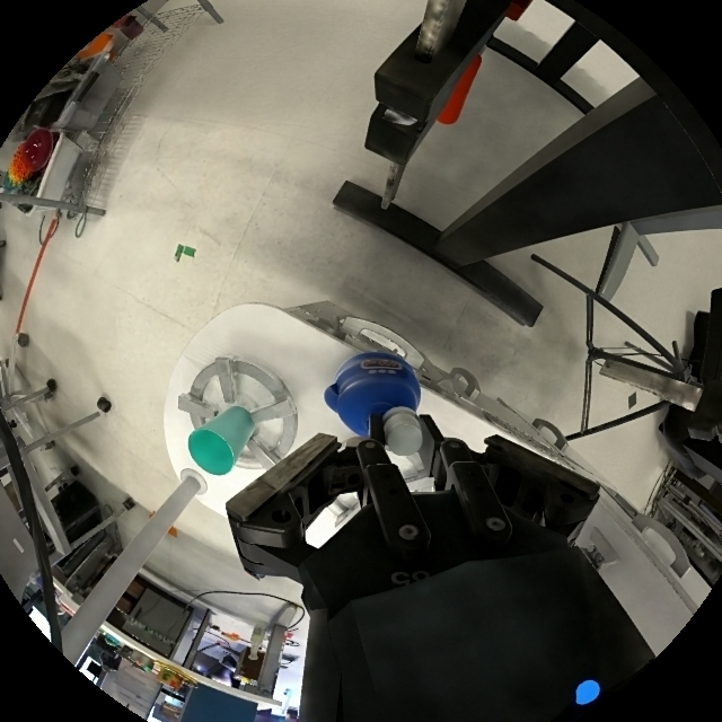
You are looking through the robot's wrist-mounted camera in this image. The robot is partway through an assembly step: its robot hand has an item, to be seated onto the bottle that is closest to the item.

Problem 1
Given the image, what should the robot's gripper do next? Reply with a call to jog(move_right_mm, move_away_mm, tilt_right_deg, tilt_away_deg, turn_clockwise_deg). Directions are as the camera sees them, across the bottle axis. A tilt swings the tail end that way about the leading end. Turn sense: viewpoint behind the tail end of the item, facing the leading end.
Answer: jog(-10.7, 0.9, -2, 8, 0)
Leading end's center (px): (400, 426)
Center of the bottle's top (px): (382, 426)
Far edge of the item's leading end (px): (402, 445)
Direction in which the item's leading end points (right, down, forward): [0.02, -0.08, 1.00]
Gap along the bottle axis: 6.3 mm
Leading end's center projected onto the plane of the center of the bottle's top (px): (399, 422)
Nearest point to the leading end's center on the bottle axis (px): (382, 430)
